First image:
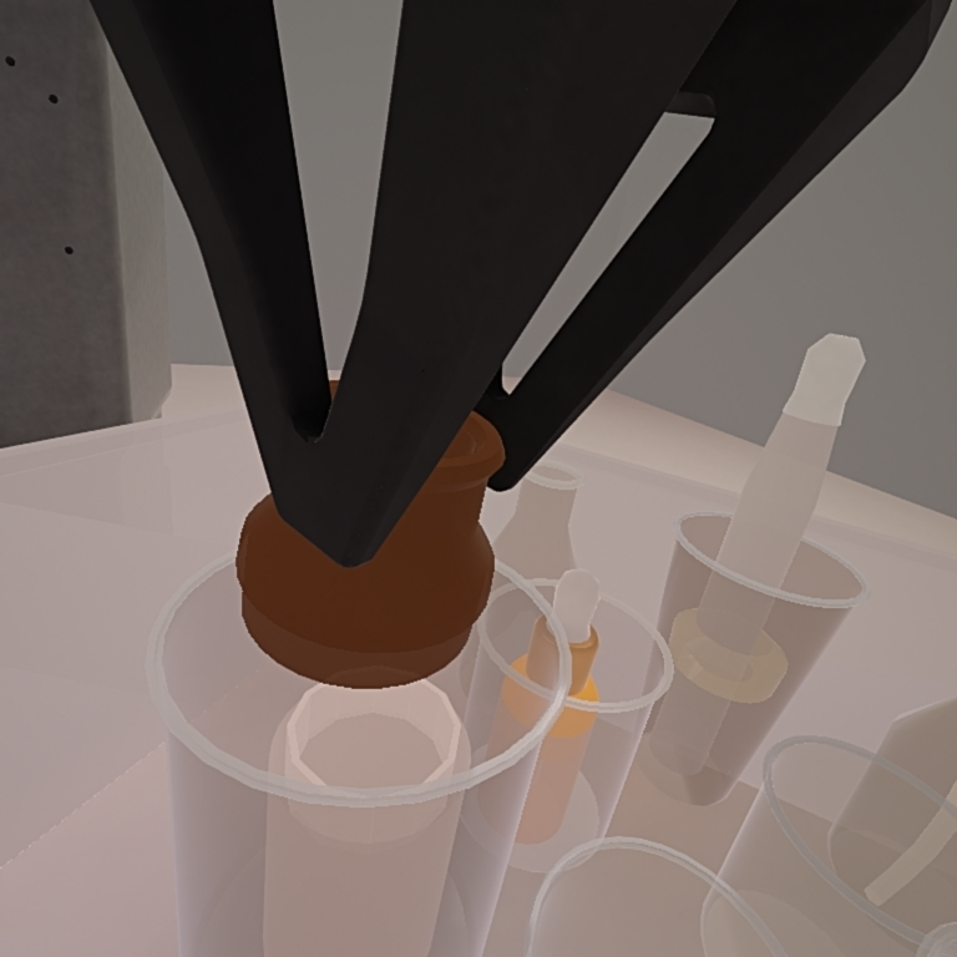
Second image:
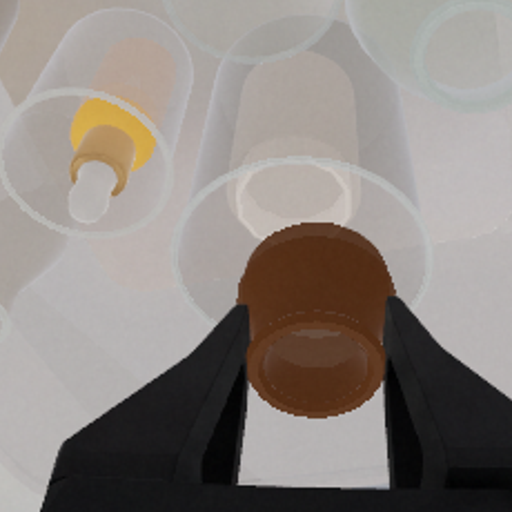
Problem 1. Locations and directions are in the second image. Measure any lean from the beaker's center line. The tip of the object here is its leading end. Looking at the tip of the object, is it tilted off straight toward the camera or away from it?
Away
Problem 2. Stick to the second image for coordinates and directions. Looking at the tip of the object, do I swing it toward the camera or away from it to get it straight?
Toward
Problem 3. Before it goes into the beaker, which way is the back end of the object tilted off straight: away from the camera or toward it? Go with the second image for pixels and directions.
The back end is tilted 6° toward the camera.
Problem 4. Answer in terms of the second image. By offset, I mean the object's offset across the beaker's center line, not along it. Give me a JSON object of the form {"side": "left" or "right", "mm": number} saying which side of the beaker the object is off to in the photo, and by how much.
{"side": "right", "mm": 4.1}
